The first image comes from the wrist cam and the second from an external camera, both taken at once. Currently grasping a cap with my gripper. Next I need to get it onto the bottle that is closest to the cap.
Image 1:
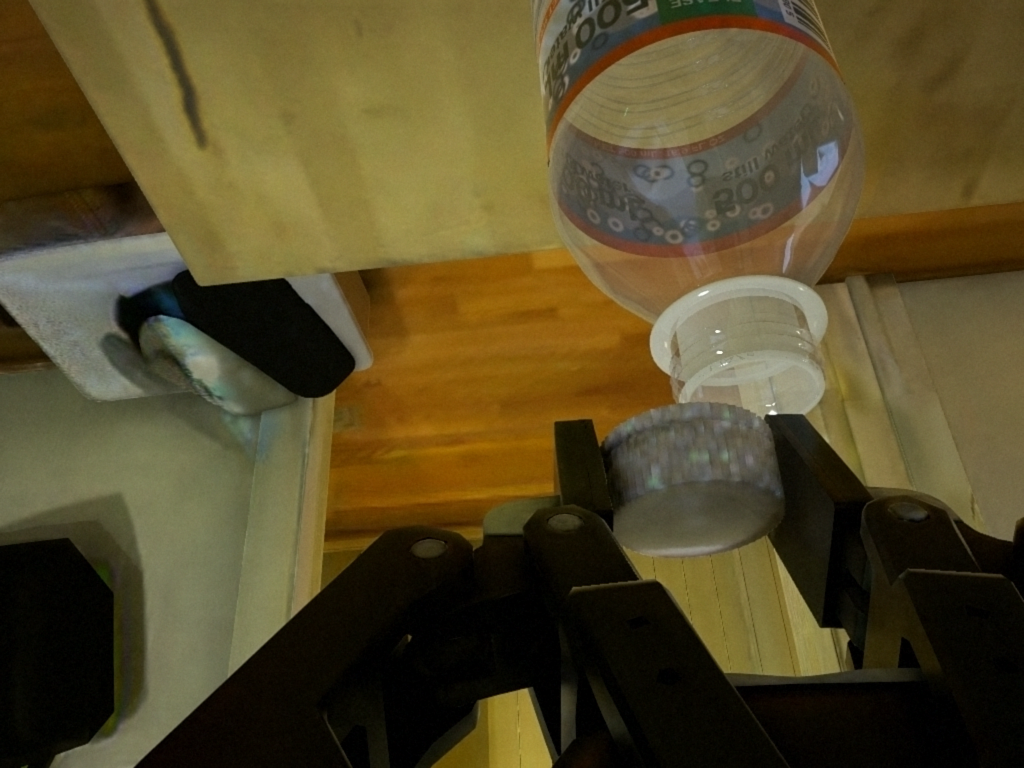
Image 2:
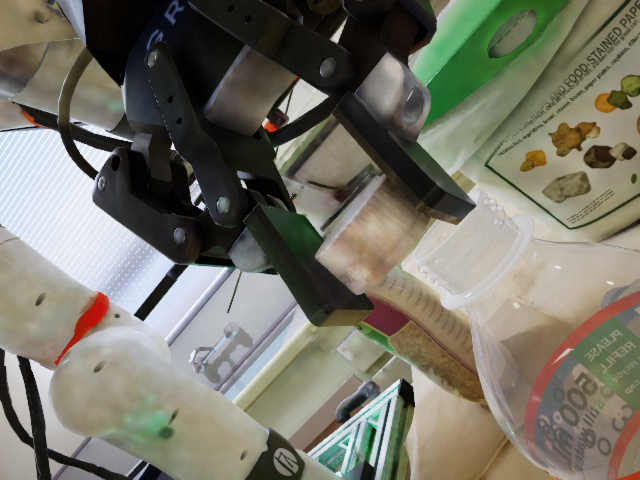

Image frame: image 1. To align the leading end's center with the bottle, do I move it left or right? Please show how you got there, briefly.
Leading end at (683, 447), bottle at (752, 398)
Gap along the axis ≈ 6.2 mm
Pushed straight on, it lands at (678, 418)
Its miss has a component of 75.5 px left
Scale that way ≈ 5.76 px/mm
Offset = 75.5 / 5.76 = 13.1 mm
Final answer: right

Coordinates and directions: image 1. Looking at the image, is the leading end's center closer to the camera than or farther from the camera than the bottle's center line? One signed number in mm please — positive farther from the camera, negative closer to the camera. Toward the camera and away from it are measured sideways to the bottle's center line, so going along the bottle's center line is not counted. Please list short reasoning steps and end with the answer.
Image 1: leading end at (683, 447), bottle at (752, 398)
Image 2: leading end at (394, 250), bottle at (444, 226)
Let g be the gap along the axis, d the offset away from image 1's camera, and s the offset to the right in image 1
s ≈ -13.1 mm
In image 1 it looks 6.0 mm out along the axis: 0.85 g + 0.53 d + 0.02 s = 6.0
In image 2 it looks 5.4 mm out along the axis: 0.97 g - 0.23 d + 0.01 s = 5.4
Solving: g = 6.2 mm, d = 1.9 mm
Final answer: 1.9
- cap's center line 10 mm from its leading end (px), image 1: (692, 498)
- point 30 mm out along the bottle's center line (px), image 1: (787, 558)
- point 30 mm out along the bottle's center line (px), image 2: (357, 150)
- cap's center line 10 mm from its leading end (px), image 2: (364, 224)
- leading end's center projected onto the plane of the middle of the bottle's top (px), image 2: (412, 265)
